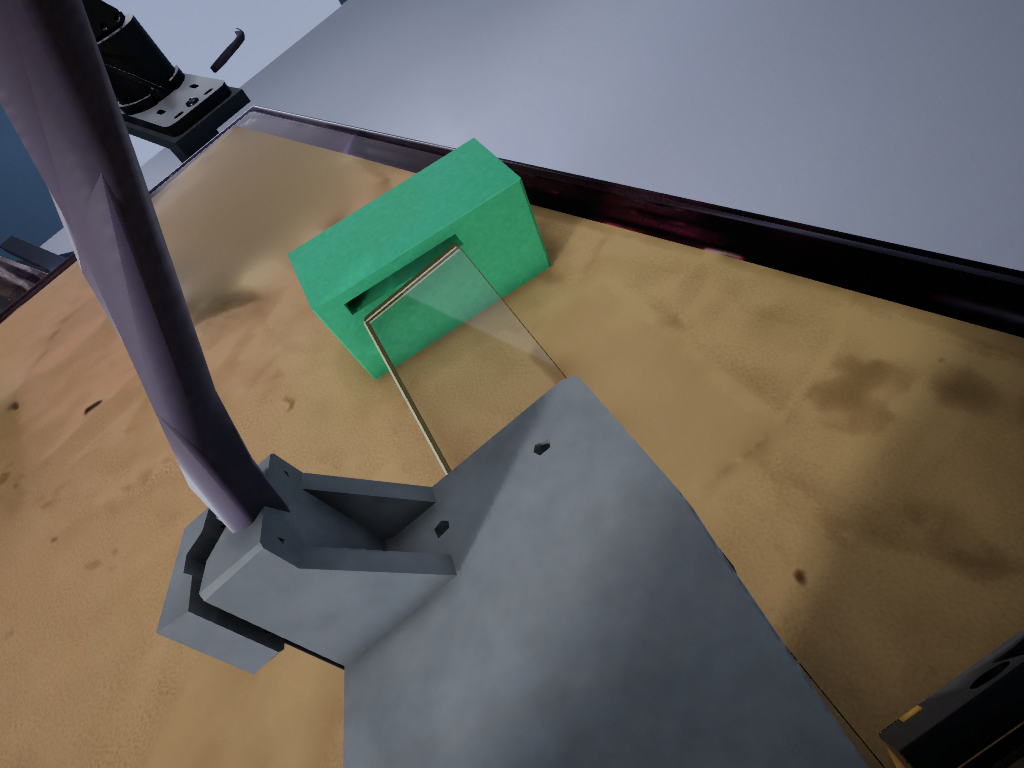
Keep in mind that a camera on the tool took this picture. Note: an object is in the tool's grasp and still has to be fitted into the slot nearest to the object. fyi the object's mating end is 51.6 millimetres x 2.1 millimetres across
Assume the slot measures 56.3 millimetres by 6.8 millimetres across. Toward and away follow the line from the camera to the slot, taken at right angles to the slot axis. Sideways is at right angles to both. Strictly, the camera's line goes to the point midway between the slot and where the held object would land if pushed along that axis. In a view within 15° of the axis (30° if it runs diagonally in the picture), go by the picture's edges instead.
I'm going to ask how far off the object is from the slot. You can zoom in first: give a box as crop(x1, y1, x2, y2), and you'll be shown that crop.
crop(280, 160, 560, 440)
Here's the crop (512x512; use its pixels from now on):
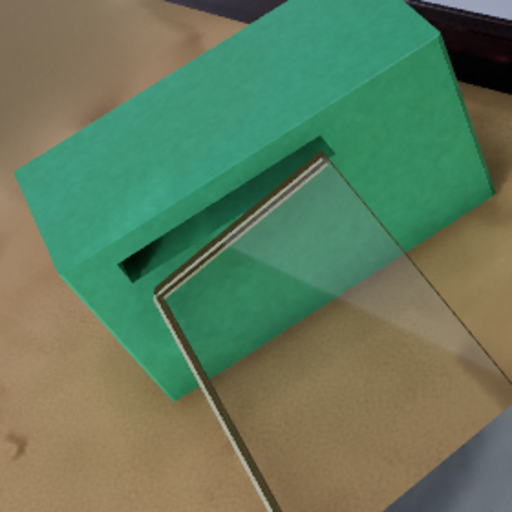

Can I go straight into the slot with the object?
Not yet. Tilt the object's rear end 6° toward the camera, pivoting on its leading end. Roll it 11° clockwise, as seen from its rear end. Then slide it straight in.

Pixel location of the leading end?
(236, 221)

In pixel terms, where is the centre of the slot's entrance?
(228, 208)

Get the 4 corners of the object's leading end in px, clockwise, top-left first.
(151, 289), (318, 147), (323, 152), (157, 294)

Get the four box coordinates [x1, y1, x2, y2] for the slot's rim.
[116, 132, 335, 283]

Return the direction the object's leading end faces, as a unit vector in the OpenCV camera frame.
[-0.49, -0.69, 0.53]

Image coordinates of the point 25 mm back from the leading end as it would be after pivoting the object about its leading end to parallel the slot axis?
(278, 283)

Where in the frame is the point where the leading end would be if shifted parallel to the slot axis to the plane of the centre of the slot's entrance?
(228, 208)
